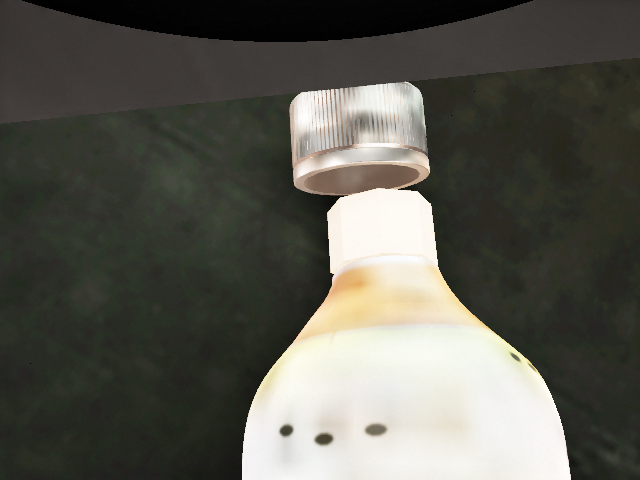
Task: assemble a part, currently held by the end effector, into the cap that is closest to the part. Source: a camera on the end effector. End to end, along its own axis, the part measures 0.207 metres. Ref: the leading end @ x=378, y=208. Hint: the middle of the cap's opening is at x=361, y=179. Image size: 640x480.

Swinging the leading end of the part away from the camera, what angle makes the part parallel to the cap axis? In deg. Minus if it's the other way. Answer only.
-10
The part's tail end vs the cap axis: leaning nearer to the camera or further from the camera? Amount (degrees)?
10° nearer
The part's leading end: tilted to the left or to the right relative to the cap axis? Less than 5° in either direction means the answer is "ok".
ok
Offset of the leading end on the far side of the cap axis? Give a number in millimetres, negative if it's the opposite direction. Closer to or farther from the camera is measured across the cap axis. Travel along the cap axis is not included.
11.4
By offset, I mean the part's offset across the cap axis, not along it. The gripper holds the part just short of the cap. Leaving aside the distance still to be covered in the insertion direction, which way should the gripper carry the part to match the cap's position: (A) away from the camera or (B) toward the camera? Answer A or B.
B
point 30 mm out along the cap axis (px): x=371, y=311
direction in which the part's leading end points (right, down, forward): [-0.05, -0.95, 0.31]
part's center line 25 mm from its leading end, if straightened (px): x=387, y=311
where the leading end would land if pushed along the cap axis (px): x=377, y=188
